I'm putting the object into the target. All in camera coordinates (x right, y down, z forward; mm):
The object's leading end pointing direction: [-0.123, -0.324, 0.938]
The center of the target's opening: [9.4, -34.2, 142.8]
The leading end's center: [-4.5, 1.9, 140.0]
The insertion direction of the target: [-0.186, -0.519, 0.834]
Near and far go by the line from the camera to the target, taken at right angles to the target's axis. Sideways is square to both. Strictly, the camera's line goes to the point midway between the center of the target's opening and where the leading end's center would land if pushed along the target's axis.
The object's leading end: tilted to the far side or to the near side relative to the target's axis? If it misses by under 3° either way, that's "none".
far side
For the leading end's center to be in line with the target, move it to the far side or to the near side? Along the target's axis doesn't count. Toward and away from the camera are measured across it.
near side
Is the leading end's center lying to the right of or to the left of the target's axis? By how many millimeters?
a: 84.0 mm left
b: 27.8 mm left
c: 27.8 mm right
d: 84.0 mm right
b
